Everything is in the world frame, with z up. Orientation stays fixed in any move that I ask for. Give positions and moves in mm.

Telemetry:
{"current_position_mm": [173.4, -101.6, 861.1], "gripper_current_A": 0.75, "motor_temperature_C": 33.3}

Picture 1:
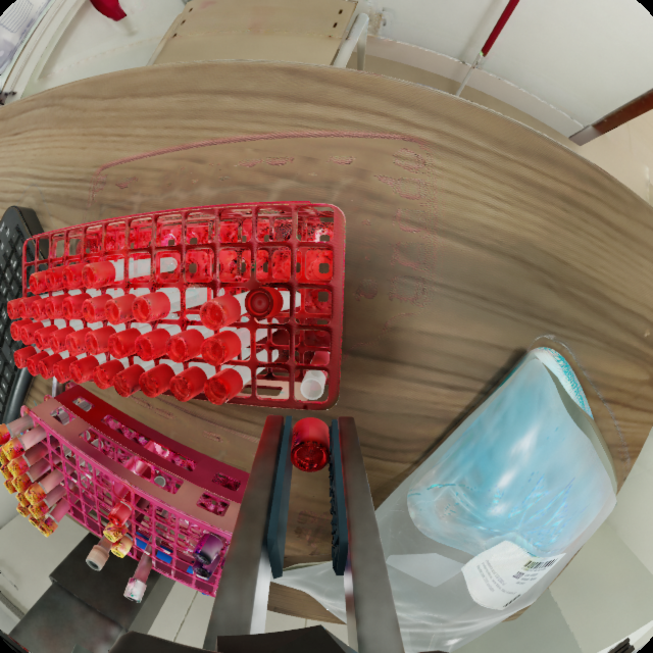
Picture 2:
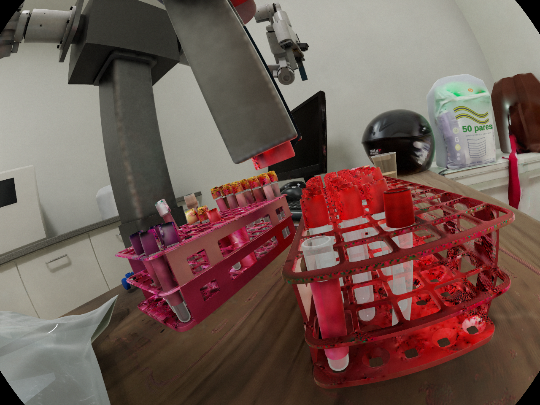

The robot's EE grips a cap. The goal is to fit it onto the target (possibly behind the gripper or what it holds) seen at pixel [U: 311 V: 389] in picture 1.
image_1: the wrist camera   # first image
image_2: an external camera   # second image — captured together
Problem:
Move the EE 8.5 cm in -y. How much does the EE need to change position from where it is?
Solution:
[0.0, -85.0, 0.0]
